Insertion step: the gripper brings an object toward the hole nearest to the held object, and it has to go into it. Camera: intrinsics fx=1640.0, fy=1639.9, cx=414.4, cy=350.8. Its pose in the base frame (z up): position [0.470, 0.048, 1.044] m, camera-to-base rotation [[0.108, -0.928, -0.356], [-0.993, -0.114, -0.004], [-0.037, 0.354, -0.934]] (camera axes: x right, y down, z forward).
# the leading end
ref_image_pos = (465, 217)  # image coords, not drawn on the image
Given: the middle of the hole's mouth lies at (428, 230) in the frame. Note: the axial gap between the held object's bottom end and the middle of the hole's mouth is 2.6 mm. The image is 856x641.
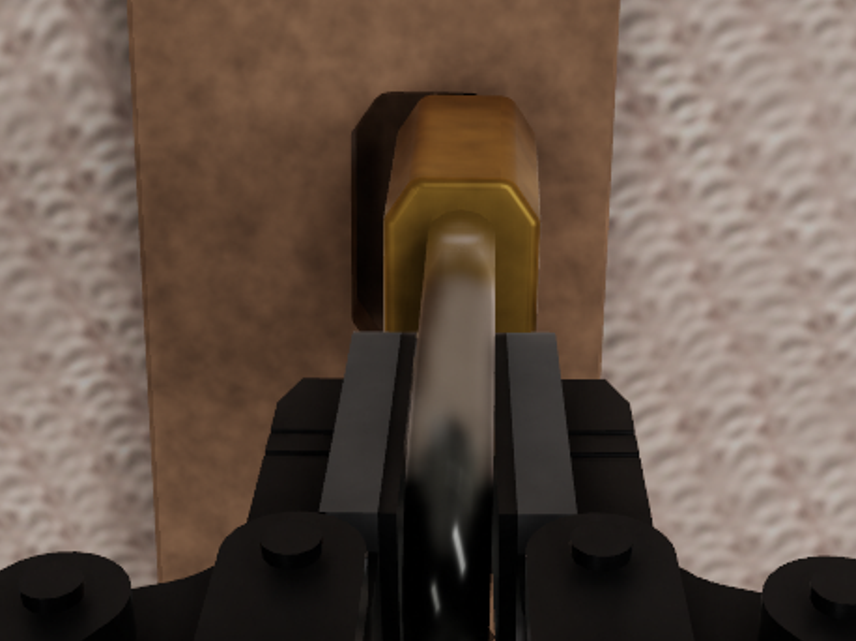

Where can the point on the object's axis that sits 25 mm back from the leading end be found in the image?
(461, 296)

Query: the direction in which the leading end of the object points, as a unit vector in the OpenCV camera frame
[0.05, -0.46, 0.89]

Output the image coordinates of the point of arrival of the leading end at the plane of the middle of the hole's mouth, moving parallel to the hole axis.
(465, 212)

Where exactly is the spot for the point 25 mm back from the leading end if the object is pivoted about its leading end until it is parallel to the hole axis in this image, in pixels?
(463, 274)

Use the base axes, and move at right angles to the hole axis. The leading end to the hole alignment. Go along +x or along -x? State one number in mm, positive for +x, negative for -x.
-3

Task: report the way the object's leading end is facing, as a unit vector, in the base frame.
[0.11, 0.00, -0.99]

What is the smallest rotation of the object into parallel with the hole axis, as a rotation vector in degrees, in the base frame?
[0, 6, 0]

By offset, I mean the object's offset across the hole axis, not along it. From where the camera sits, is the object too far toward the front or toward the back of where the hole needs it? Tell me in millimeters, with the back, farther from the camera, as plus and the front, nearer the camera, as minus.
-3 mm

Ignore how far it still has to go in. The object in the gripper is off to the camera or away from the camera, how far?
To the camera, 3 mm.

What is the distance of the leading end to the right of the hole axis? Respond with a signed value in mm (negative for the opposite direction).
5

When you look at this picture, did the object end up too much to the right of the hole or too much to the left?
right

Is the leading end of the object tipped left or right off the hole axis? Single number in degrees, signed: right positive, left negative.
0

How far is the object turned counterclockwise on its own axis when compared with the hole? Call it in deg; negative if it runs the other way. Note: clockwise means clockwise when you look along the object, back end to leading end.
0

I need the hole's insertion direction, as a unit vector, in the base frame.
[0.00, 0.00, -1.00]

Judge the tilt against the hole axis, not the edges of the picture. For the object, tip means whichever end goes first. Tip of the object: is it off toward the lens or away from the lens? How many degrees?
Toward the lens, 6°

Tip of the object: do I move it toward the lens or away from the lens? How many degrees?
Away from the lens, 6°
